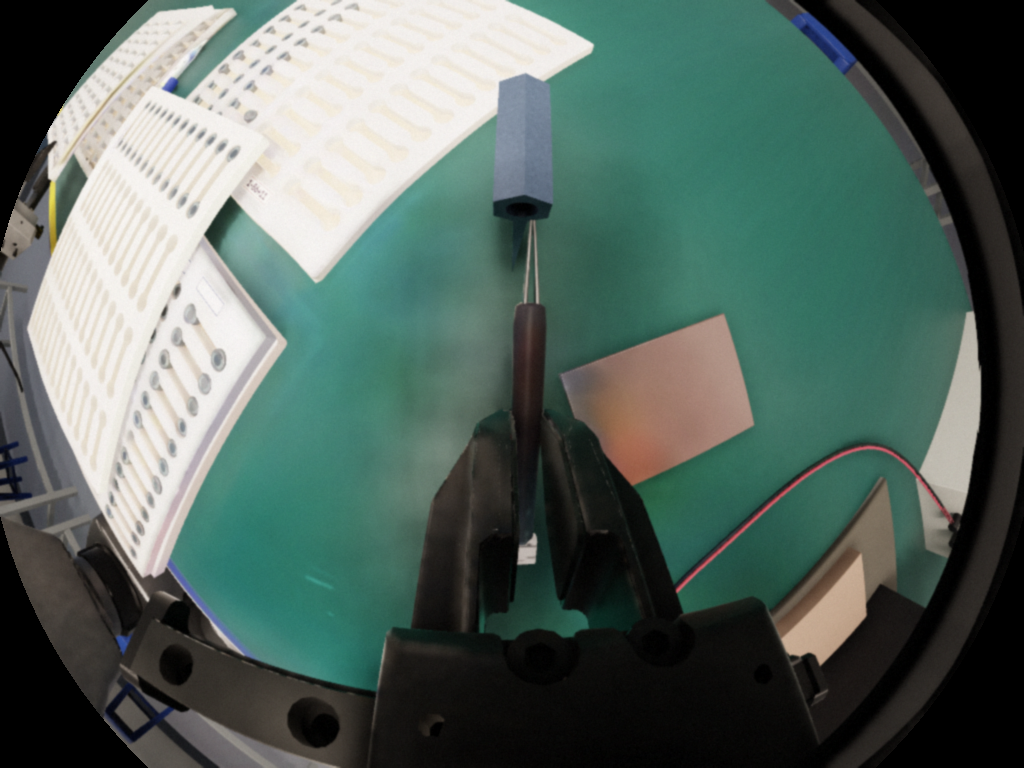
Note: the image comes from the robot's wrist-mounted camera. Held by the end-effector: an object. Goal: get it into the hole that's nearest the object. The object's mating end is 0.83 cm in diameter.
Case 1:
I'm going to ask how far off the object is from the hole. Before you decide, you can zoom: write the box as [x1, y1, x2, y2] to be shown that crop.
[460, 150, 630, 320]
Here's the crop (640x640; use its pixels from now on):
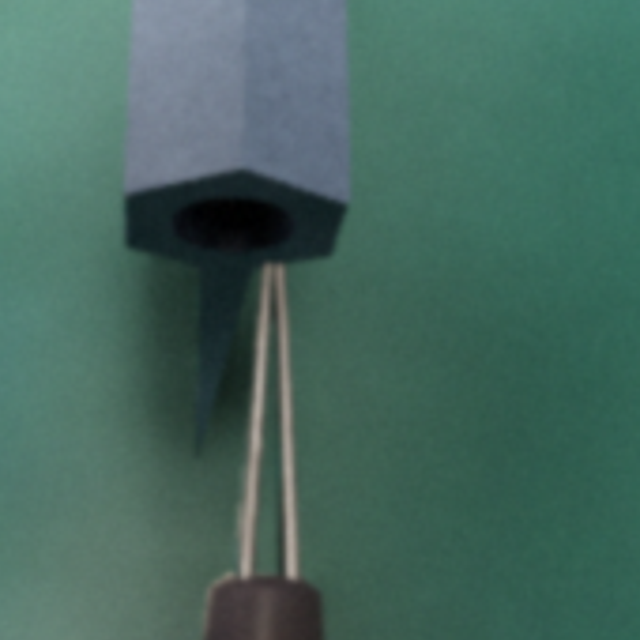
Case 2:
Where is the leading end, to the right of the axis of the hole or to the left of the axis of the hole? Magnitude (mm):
2.9 mm right
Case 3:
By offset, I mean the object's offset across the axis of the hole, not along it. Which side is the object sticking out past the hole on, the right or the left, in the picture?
right
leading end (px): (274, 263)
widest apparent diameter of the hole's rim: 125 px
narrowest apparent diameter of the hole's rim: 54 px
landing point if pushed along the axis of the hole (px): (274, 194)
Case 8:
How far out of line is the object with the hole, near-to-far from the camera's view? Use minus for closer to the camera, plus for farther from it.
-5.3 mm
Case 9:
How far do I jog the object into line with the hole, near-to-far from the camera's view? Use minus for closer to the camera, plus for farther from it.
+5.3 mm
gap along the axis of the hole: 5.5 mm
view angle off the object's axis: 79.4°
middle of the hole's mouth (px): (233, 225)
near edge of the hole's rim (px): (232, 197)
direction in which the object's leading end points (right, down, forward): [0.02, -0.96, -0.26]
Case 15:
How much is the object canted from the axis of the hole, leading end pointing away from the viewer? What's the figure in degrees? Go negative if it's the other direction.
-14.3
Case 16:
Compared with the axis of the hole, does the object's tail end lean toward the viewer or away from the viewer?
away
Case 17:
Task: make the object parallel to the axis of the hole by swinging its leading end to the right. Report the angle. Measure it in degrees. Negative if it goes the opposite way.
-0.7
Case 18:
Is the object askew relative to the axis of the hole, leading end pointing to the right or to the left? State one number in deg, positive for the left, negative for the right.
-0.7
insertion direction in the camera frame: [0.02, -1.00, -0.02]
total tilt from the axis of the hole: 14.3°
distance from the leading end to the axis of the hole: 6.0 mm
